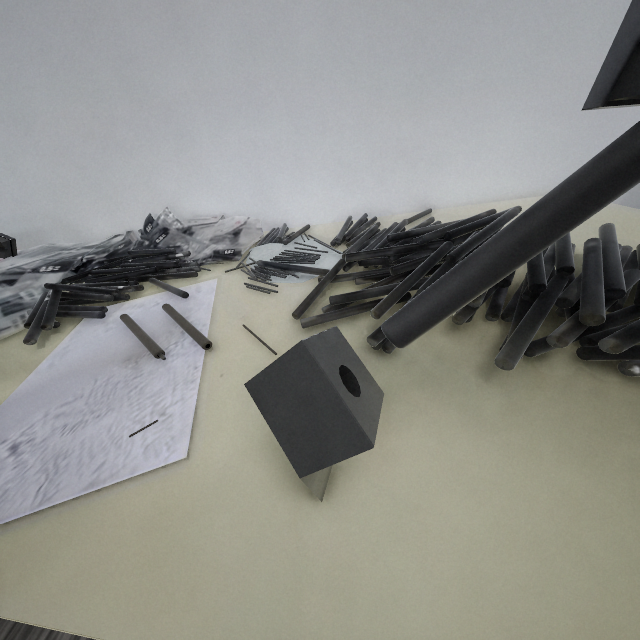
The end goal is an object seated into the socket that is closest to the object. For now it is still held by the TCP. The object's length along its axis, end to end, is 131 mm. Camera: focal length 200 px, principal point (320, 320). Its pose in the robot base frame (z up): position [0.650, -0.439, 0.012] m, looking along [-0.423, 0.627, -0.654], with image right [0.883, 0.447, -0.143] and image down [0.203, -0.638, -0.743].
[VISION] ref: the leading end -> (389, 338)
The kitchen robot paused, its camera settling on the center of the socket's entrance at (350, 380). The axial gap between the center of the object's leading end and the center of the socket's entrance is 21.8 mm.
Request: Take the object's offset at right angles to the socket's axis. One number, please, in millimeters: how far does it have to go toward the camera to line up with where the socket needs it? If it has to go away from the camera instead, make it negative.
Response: -2.1 mm

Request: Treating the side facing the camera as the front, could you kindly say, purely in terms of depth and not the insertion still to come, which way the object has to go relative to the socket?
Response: Toward the back

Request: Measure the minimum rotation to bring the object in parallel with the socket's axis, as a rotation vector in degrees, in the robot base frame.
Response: [1, 3, -3]

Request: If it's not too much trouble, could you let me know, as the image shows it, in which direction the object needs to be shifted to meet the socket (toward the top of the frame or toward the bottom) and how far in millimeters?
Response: Toward the bottom of the frame, 5.5 mm

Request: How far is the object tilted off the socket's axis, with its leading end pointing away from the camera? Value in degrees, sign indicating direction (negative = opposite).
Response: -1

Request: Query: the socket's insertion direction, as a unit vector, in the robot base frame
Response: [-0.69, -0.47, -0.56]

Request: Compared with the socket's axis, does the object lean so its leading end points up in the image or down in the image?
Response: Down

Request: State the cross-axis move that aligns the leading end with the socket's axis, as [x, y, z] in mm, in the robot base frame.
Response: [4.1, -1.1, -4.1]
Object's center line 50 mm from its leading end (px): (542, 223)
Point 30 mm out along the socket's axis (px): (421, 338)
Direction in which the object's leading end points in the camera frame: [-0.70, 0.64, 0.33]
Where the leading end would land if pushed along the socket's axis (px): (340, 368)
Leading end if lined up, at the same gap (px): (399, 351)
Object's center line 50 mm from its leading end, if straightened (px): (557, 232)
